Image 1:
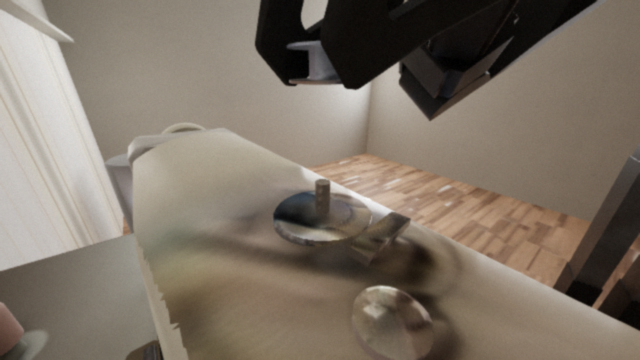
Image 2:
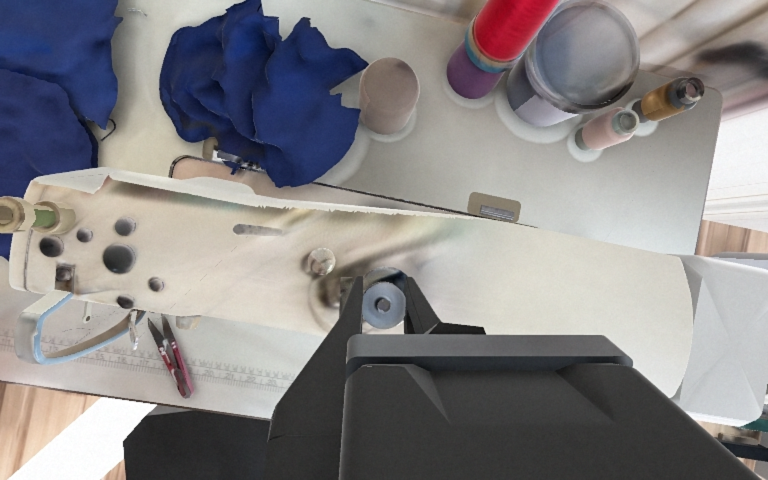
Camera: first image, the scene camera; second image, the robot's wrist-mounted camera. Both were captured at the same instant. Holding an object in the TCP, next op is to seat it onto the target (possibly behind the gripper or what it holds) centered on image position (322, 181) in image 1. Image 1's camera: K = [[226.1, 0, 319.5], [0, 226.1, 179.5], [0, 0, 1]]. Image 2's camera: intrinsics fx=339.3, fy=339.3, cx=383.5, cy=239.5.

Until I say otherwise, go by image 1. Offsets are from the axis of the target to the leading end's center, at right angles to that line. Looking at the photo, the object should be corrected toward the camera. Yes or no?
No
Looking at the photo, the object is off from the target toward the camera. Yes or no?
Yes
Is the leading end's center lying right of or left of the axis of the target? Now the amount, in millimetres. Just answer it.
1.1 mm right
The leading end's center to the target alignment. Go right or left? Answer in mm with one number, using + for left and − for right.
1.1
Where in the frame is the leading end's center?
(327, 82)
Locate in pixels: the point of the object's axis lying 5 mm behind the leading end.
(327, 61)
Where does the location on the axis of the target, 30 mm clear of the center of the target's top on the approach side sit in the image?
(324, 93)
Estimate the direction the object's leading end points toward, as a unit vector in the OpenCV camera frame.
[0.01, 0.89, 0.45]
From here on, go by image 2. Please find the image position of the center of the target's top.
(387, 301)
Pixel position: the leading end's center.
(382, 303)
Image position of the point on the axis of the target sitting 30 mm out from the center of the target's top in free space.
(394, 313)
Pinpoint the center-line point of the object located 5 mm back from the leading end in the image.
(383, 305)
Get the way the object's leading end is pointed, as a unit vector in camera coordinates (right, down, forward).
[-0.07, 0.05, 1.00]
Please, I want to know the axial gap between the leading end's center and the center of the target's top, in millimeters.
33.2
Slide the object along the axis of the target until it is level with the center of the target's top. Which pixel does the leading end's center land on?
(377, 292)
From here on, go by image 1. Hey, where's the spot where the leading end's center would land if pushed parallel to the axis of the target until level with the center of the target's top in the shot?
(325, 191)
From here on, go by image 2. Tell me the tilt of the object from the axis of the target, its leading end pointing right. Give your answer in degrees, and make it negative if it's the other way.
1
